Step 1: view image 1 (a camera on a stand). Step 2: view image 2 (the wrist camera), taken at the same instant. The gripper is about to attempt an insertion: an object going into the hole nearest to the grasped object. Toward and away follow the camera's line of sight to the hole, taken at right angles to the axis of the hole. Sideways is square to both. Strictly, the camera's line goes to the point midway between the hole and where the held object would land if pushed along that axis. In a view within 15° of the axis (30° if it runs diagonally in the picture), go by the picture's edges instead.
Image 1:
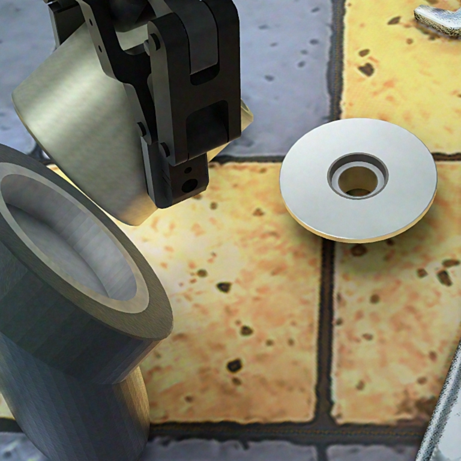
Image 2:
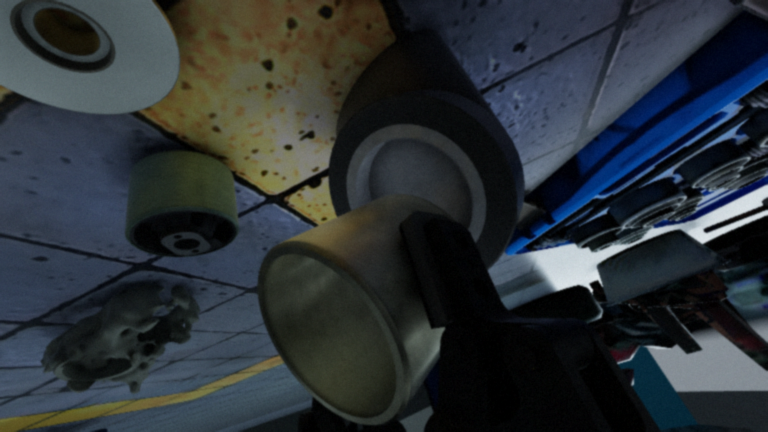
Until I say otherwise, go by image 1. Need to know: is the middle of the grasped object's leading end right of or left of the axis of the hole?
left
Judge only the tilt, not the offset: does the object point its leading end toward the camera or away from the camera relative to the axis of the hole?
toward
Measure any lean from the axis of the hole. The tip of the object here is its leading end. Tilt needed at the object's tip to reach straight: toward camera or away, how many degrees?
Away, 5.5°
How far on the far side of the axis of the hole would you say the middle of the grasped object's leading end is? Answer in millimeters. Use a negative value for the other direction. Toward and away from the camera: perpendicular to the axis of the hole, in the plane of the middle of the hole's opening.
-14.0
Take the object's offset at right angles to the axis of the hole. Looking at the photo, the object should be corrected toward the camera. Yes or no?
No
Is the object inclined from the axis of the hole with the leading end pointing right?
no
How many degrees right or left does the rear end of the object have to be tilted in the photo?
4.2° left.
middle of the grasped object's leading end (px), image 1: (75, 160)
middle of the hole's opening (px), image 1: (70, 236)
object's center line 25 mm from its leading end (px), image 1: (123, 115)
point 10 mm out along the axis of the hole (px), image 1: (86, 218)
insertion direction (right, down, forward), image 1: [-0.68, 0.70, 0.24]
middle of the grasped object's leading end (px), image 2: (410, 262)
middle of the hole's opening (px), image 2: (408, 201)
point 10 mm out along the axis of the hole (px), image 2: (400, 208)
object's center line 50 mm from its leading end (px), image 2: (341, 320)
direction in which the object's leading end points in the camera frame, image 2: [0.57, -0.31, 0.76]
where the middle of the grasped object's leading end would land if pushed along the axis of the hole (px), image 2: (432, 236)
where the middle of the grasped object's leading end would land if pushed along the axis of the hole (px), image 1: (27, 213)
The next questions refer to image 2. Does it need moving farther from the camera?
No.
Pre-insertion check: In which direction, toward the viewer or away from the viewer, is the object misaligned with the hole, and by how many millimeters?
Away from the viewer, 5.7 mm
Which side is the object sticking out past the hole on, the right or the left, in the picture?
right
